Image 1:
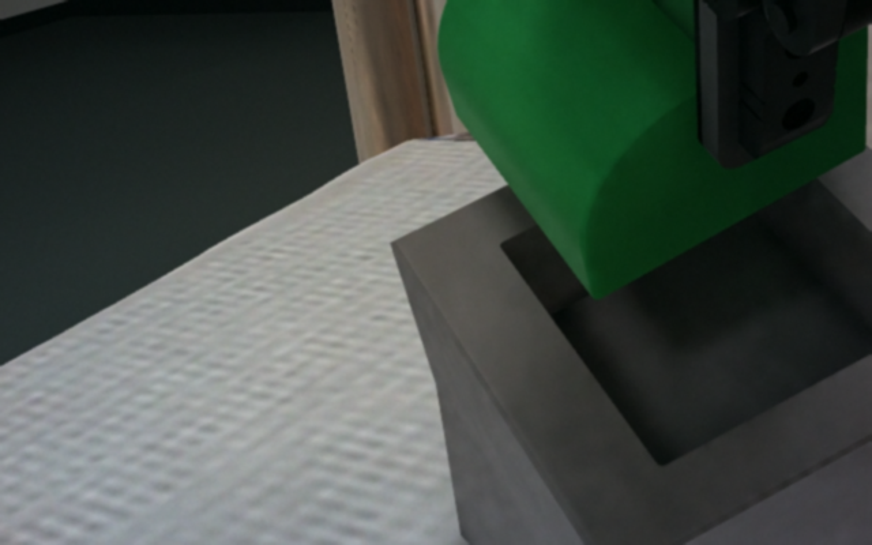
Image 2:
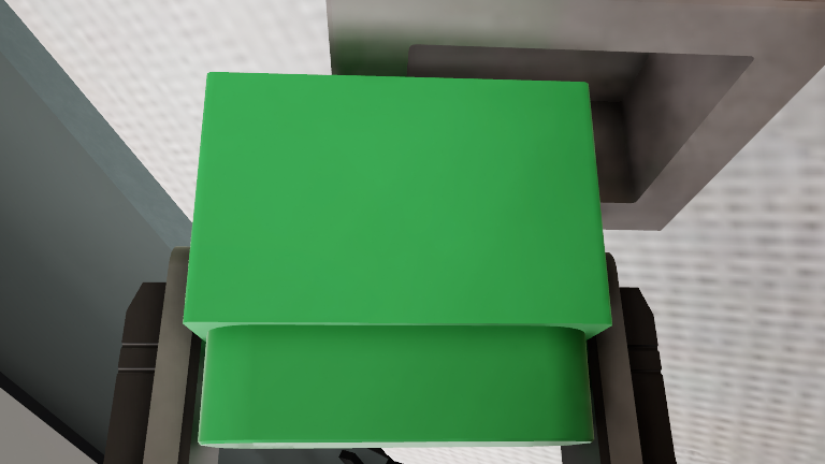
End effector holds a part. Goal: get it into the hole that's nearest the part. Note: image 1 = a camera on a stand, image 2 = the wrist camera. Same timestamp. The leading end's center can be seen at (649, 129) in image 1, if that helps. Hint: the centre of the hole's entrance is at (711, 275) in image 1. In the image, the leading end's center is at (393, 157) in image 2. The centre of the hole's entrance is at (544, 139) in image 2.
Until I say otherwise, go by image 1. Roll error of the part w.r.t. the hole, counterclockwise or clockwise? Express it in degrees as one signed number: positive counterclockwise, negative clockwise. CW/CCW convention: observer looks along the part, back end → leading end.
0
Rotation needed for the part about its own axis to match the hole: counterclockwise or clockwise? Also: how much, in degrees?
0°
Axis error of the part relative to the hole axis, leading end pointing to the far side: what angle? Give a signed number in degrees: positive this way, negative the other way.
+3
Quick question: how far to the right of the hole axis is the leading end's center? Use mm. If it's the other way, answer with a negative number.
-10.6
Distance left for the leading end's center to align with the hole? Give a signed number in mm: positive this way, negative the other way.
-10.6
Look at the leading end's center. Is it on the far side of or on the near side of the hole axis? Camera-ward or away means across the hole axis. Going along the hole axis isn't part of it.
far side
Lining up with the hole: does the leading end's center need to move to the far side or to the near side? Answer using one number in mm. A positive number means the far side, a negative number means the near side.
-32.3
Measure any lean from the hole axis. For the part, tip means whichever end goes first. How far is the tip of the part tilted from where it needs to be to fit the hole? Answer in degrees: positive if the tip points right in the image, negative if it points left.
+3°
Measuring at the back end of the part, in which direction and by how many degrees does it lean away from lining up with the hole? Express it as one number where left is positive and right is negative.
+3°
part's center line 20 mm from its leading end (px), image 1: (637, 61)
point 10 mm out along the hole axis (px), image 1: (710, 243)
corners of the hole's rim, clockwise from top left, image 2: (409, 44), (756, 56), (635, 203), (395, 197)
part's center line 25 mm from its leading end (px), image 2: (393, 277)
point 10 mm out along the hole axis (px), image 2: (548, 180)
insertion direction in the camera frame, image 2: [0.00, -0.92, 0.39]
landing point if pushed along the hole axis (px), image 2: (393, 118)
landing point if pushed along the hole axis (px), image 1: (651, 159)
